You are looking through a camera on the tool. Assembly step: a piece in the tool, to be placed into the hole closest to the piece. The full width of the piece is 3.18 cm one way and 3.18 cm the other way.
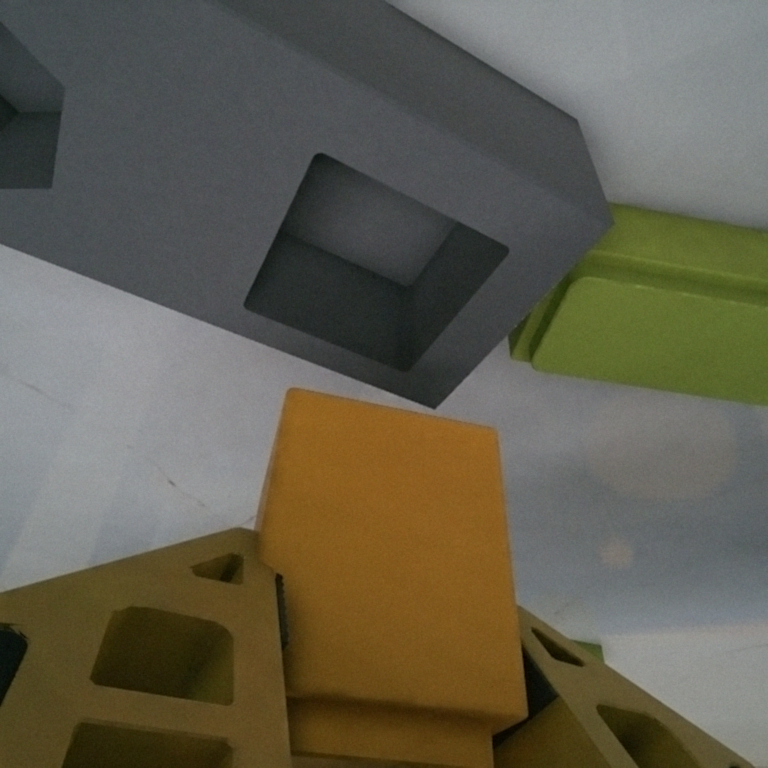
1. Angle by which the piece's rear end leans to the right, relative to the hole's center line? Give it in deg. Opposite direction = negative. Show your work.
Leading end at (369, 465)
30 mm back along its center line: (357, 660)
If it were straight, that would be at (356, 659)
The difference has a component of 1.9 px to the right
At about 7.71 px/mm, that's 1.9 / 7.71 = 0.2 mm
Its rear end leans asin(0.2 / 30) = 0° that way
=> 0
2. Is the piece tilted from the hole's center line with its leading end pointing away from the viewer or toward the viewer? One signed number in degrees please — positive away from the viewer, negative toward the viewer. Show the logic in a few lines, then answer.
If it were straight, the piece would be seen about 56° from end-on
It's seen about 57° from end-on
Its rear end leans 57 - 56 = 1° away from the viewer, so its leading end points toward the viewer
=> -1
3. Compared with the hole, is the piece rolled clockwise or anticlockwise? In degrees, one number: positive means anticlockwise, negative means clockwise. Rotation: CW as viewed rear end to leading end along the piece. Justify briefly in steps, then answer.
Across its leading end, its midline runs from (272, 447) to (461, 482)
Matched to the hole, that would run from (277, 436) to (452, 492)
So it's rolled about 12° anticlockwise
=> 12
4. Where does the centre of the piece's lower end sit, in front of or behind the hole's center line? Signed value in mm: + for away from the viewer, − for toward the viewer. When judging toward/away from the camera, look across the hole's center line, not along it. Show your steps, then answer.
Leading end at (369, 465), hole at (369, 280)
Gap along the axis ≈ 25.2 mm
Pushed straight in, it lands at (377, 354)
Its miss has a component of 73.7 px away from the viewer
Scale that way ≈ 4.15 px/mm
Offset = 73.7 / 4.15 = 17.8 mm
=> 17.8
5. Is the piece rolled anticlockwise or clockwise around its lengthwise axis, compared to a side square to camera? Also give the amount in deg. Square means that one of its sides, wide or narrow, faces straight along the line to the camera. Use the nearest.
13° clockwise
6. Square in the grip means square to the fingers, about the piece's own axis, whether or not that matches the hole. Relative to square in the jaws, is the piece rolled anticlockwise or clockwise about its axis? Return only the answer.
Anticlockwise
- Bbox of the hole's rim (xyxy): [241, 149, 513, 373]
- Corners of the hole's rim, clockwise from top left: (316, 149), (513, 248), (407, 373), (241, 307)
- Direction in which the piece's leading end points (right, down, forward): [0.04, -0.75, 0.66]
